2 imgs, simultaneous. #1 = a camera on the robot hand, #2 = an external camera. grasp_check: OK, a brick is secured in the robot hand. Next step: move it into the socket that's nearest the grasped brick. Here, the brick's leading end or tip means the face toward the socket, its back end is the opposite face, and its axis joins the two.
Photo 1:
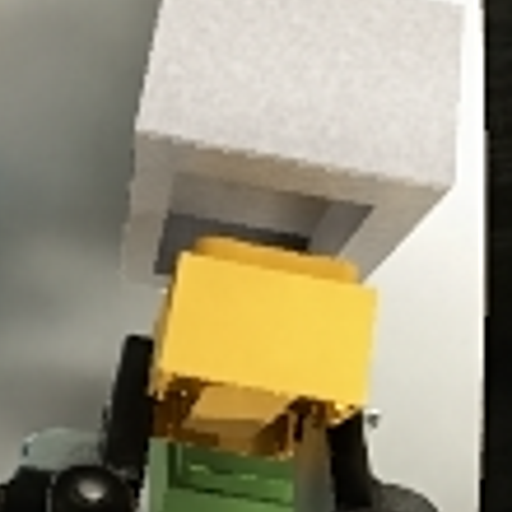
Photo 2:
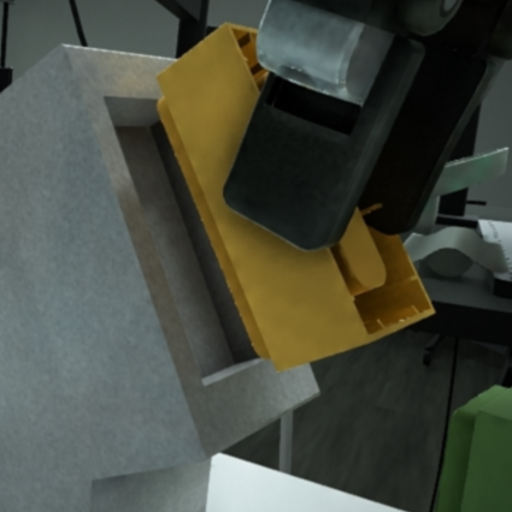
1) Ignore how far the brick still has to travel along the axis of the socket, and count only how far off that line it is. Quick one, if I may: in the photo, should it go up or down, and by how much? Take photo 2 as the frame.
Up, 2.2 mm

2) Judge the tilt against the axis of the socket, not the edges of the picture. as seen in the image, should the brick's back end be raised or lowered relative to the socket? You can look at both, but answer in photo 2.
it should be lowered.

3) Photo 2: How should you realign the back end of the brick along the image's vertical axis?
Tilt it down

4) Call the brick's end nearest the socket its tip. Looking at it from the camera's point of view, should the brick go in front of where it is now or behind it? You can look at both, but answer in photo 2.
front

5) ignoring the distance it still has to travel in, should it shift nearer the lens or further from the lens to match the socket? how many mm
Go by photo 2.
nearer the lens, 1.7 mm

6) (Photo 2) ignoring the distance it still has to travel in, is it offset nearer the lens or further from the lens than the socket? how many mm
further from the lens, 1.7 mm
